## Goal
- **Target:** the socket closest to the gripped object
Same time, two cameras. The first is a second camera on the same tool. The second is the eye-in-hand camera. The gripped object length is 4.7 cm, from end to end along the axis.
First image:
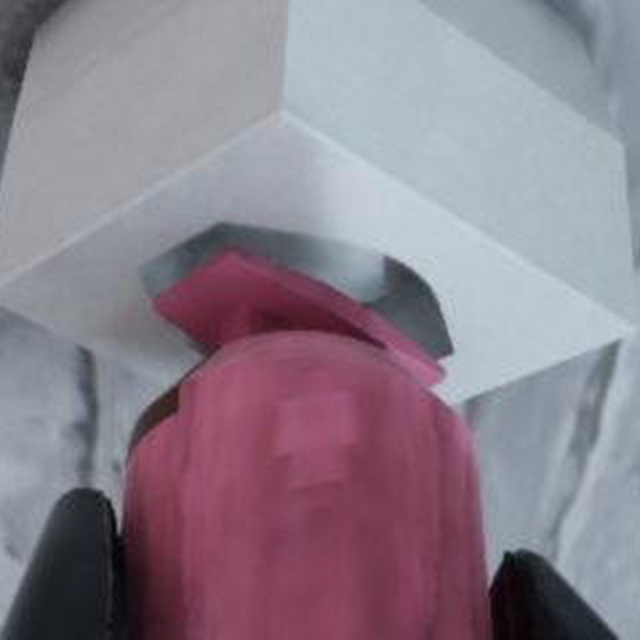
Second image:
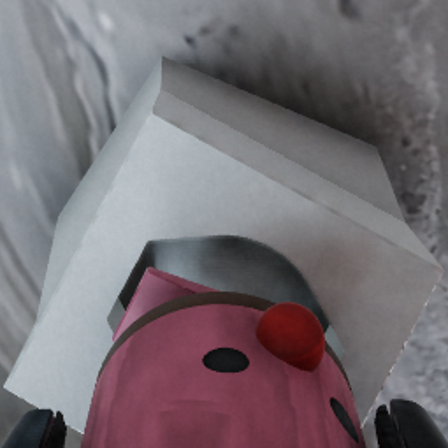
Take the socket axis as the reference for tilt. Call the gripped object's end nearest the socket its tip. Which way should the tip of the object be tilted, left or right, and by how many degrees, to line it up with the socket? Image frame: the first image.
Right, 3 degrees

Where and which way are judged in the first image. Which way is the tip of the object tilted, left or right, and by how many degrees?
Left, 3 degrees

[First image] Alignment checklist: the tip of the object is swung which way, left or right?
left

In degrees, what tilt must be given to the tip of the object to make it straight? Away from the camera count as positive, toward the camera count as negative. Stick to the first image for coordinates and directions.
-7°

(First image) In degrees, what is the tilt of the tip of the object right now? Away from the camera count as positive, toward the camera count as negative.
+7°

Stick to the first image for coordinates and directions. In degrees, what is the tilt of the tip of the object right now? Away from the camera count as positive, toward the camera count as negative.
+7°
